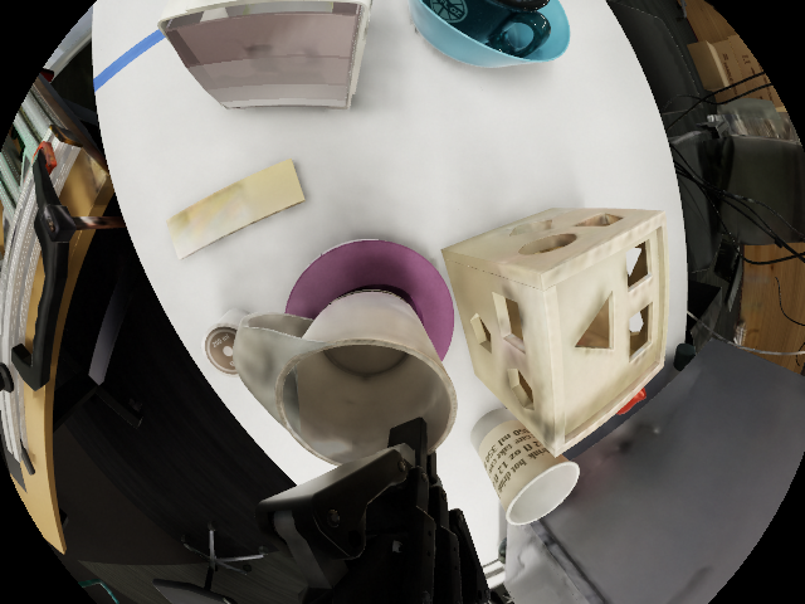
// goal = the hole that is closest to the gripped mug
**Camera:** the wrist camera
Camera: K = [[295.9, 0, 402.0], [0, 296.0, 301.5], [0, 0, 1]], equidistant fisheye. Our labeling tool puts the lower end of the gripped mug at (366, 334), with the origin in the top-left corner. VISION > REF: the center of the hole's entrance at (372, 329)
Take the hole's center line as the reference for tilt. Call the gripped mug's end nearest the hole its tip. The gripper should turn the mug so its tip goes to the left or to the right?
So the tip goes to the left.
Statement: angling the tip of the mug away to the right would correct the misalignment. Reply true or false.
false
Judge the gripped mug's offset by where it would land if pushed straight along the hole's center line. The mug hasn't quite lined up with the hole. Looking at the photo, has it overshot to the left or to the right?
It has overshot to the left.
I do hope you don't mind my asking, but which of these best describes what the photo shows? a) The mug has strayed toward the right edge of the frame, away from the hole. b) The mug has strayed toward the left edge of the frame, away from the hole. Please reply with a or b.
b
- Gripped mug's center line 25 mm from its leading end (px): (366, 347)
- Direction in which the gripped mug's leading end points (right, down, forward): [-0.12, -0.24, 0.96]
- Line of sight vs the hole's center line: 20.5°
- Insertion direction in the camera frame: [-0.23, -0.23, 0.94]
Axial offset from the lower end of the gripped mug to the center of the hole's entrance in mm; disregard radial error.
Unclear from this far: probably 0 to 23 mm. A closer look would help.
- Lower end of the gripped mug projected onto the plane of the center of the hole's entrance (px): (364, 330)
